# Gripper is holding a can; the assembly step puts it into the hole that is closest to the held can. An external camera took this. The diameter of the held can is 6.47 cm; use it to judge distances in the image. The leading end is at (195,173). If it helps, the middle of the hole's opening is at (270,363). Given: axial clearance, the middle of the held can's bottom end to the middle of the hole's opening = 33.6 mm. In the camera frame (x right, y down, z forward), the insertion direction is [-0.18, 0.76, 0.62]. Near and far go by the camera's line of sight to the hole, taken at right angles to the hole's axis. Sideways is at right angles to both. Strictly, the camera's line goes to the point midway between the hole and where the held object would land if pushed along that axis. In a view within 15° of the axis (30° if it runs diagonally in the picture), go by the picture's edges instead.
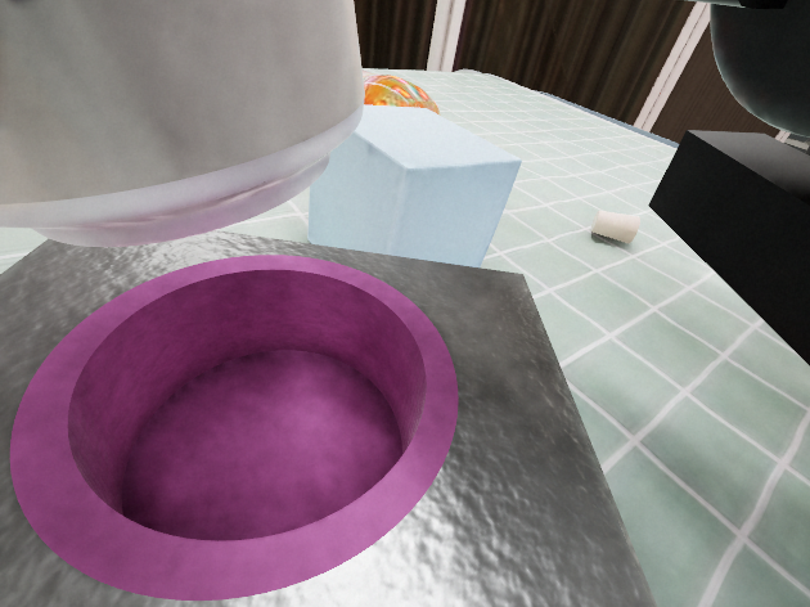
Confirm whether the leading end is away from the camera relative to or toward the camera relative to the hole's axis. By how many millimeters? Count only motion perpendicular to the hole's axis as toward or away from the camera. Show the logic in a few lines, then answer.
Leading end at (195,173), hole at (270,363)
Gap along the axis ≈ 33.6 mm
Pushed straight in, it lands at (218,310)
Its miss has a component of 59.7 px away from the camera
Scale that way ≈ 3.16 px/mm
Offset = 59.7 / 3.16 = 18.9 mm
Answer: away, 18.9 mm

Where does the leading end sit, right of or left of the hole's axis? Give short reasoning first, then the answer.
Leading end at (195,173), hole at (270,363)
Gap along the axis ≈ 33.6 mm
Pushed straight in, it lands at (218,310)
Its miss has a component of 44.5 px left
Scale that way ≈ 4.88 px/mm
Offset = 44.5 / 4.88 = 9.1 mm
Answer: left

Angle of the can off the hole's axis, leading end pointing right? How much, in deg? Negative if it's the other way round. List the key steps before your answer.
Leading end at (195,173)
20 mm back along its center line: (139,44)
If it were straight, that would be at (173,45)
The difference has a component of 35.5 px left
At about 7.89 px/mm, that's 35.5 / 7.89 = 4.5 mm
Its rear end leans asin(4.5 / 20) = 13° that way, so its leading end points right
Answer: 13
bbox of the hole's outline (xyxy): [67, 269, 426, 540]
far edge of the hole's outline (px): (253,270)
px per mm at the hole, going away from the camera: 3.6
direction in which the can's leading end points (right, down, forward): [0.06, 0.76, 0.65]
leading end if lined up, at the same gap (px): (260,224)
